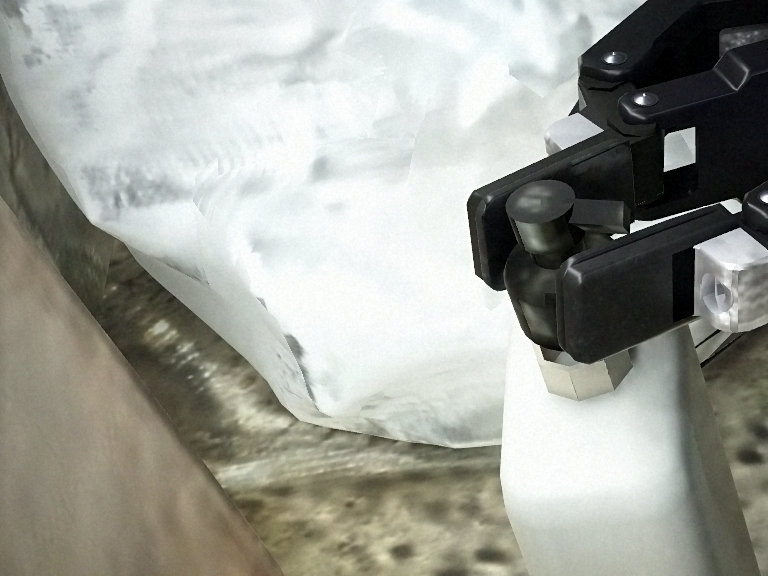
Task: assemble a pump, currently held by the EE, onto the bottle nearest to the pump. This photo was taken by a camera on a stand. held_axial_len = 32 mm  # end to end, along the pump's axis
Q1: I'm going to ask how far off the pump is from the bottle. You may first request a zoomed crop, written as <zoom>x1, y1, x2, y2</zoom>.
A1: <zoom>458, 110, 768, 420</zoom>
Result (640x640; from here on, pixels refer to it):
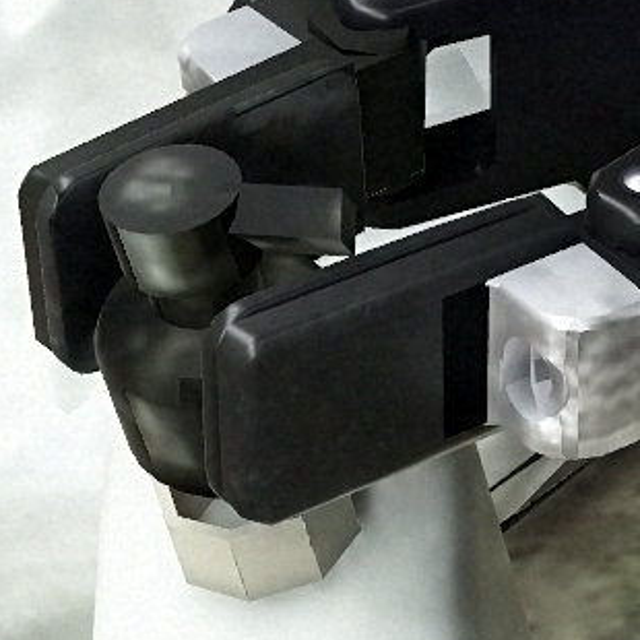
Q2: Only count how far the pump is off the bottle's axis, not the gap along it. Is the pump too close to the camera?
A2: Yes.
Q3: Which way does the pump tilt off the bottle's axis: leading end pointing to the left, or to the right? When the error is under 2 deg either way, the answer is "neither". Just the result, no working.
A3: neither
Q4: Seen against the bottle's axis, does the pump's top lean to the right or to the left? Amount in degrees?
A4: left, 1 deg
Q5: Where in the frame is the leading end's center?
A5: (252, 421)
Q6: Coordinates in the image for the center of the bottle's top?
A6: (244, 471)
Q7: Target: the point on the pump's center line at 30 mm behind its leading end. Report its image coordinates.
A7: (169, 192)
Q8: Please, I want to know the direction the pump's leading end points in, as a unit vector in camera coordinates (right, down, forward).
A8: [0.31, 0.73, 0.61]
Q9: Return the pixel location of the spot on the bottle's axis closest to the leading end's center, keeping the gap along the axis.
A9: (212, 376)
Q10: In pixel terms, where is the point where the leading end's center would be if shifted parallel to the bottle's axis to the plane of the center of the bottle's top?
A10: (284, 516)
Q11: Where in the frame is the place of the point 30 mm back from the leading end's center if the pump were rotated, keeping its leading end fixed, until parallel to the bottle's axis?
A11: (175, 190)
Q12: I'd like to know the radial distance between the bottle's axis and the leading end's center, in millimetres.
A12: 8.8 mm
